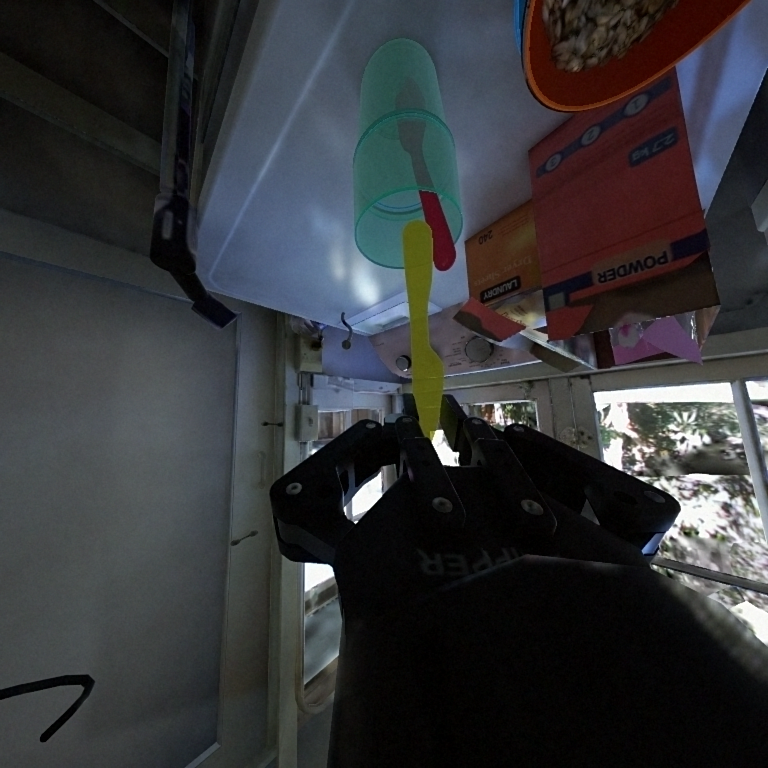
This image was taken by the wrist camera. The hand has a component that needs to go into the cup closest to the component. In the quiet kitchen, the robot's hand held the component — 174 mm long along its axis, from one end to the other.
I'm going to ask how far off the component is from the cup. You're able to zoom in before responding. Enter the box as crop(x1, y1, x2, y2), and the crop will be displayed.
crop(270, 0, 610, 340)
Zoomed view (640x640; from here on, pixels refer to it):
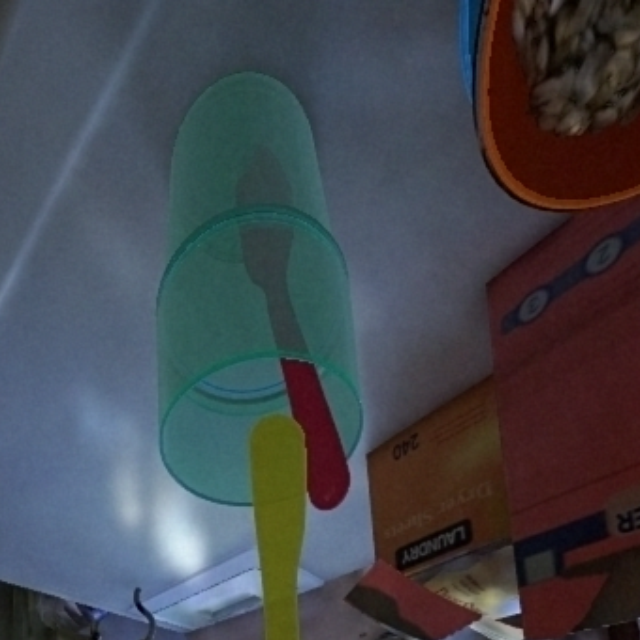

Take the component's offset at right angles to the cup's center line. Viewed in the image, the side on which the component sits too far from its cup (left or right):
Right

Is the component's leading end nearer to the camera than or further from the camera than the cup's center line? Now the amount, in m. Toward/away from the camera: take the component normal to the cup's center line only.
0.0159 m nearer

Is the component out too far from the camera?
No

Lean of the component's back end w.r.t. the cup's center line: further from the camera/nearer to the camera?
Further
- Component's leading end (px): (275, 415)
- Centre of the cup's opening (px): (259, 446)
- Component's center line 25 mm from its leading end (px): (278, 477)

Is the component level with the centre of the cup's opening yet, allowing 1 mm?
Yes
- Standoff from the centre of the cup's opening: 0.0003 m
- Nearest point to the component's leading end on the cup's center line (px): (259, 447)
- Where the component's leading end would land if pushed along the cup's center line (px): (275, 414)
